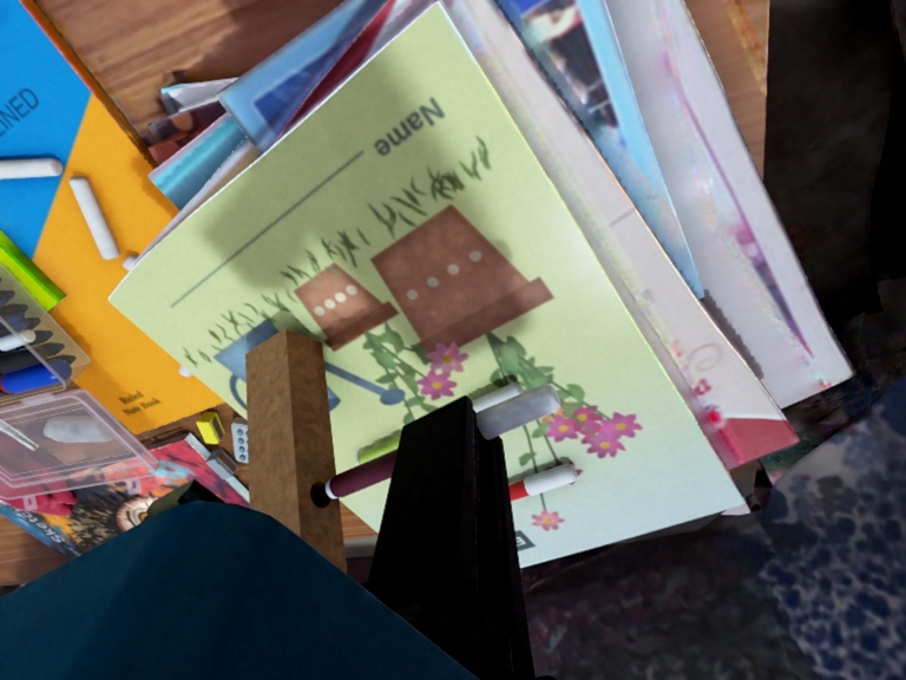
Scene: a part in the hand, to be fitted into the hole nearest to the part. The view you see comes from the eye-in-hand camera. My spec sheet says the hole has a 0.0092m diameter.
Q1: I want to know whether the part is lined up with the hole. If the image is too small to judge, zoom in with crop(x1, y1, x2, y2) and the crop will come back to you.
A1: crop(280, 440, 400, 560)
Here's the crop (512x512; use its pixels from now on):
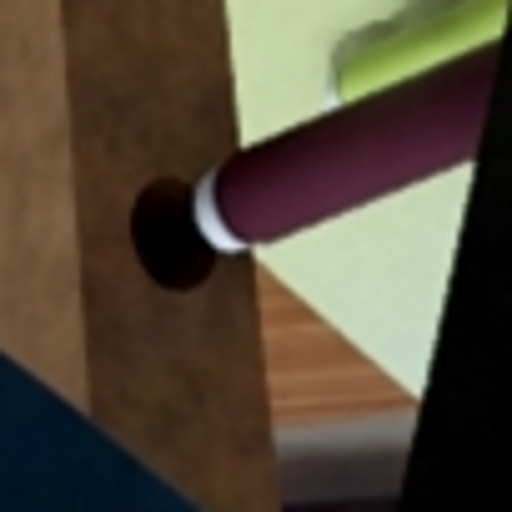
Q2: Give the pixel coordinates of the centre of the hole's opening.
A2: (175, 233)
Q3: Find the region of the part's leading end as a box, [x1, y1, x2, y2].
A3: [182, 176, 238, 255]
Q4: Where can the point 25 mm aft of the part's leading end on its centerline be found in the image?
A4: (454, 112)
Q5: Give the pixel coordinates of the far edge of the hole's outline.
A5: (214, 216)
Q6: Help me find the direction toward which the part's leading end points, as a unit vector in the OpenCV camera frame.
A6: [-0.84, 0.42, 0.35]
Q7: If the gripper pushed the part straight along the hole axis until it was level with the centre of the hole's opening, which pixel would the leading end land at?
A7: (188, 225)
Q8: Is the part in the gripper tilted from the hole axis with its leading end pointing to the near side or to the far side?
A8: Near side
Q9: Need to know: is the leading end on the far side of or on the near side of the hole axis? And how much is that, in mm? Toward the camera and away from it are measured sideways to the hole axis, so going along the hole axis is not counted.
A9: Far side, 2 mm
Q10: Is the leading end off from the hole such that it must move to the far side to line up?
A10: No
